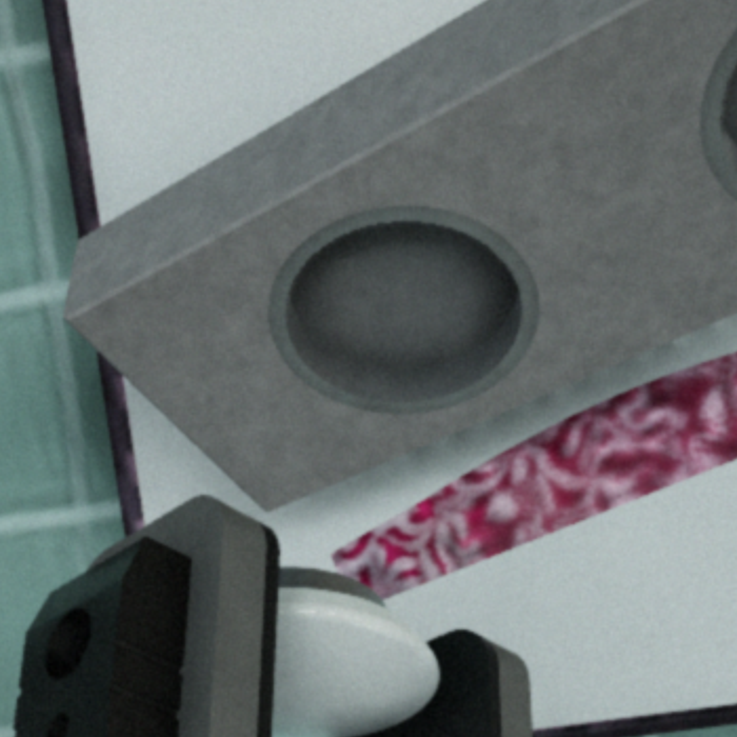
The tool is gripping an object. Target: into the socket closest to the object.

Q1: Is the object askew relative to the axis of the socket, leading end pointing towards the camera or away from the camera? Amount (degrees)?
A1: 8.0° towards
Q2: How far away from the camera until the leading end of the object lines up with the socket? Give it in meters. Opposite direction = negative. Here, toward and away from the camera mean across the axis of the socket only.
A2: 0.0108
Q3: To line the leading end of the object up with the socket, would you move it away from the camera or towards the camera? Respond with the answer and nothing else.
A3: Away
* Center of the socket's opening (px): (402,317)
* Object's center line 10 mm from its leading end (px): (290,704)
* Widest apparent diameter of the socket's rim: 236 px
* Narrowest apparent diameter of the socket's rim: 180 px
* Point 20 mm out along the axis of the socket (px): (402,431)
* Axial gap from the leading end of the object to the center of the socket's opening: 0.0561 m
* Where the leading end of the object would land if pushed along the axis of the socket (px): (313,248)
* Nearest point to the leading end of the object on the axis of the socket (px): (400,678)
